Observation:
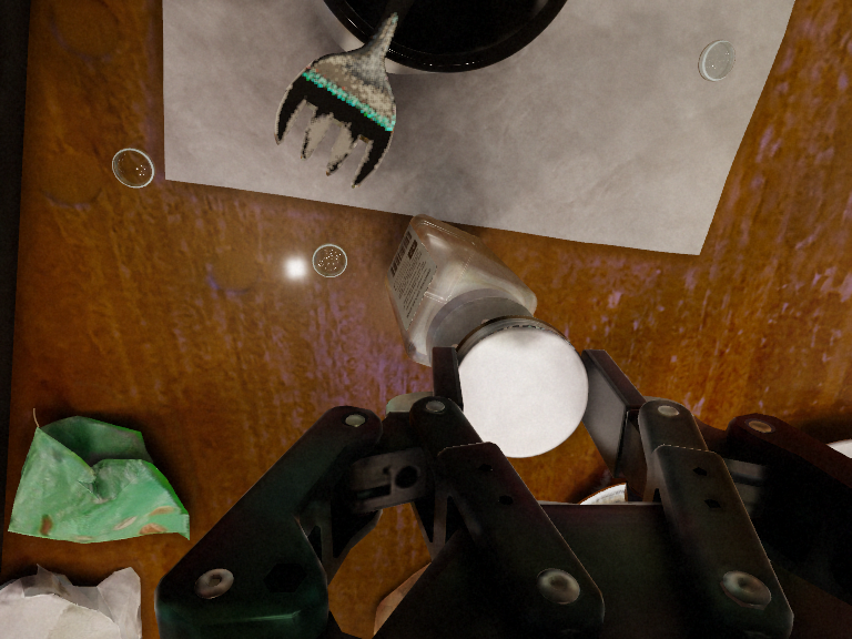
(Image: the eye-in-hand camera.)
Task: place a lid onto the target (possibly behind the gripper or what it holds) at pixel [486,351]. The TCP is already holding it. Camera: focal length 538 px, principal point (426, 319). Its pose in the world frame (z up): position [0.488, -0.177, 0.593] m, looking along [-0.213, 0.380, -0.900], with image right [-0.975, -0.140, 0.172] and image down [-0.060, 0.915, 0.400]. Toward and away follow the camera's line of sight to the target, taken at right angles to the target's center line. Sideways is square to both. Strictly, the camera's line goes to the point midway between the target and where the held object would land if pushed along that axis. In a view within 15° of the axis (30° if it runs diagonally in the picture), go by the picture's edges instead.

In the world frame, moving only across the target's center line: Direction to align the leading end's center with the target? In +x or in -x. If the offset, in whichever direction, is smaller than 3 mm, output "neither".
+x
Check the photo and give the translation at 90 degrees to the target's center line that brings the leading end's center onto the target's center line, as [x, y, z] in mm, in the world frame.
[4.3, -1.7, 0.0]
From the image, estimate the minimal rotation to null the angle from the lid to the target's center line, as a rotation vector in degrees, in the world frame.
[-13, -10, 0]
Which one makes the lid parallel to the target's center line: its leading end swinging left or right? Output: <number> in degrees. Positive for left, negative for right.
0
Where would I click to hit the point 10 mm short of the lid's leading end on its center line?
(519, 390)
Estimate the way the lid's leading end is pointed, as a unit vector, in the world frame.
[-0.18, 0.22, -0.96]
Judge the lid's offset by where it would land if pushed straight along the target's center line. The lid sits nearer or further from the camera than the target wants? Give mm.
Further, 4 mm.
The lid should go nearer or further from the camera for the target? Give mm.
Nearer, 4 mm.
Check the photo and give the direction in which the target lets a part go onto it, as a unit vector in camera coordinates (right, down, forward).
[-0.17, -0.40, 0.90]
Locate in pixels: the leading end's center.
(513, 381)
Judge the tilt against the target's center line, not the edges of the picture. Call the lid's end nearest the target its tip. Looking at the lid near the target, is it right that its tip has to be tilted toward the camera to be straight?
Yes
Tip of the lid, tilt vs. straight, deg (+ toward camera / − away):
-17°
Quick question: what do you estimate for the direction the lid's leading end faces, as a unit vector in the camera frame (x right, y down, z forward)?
[-0.02, -0.17, 0.99]
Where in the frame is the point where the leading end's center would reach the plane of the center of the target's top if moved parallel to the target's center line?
(497, 356)
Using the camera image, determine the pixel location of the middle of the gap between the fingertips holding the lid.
(513, 372)
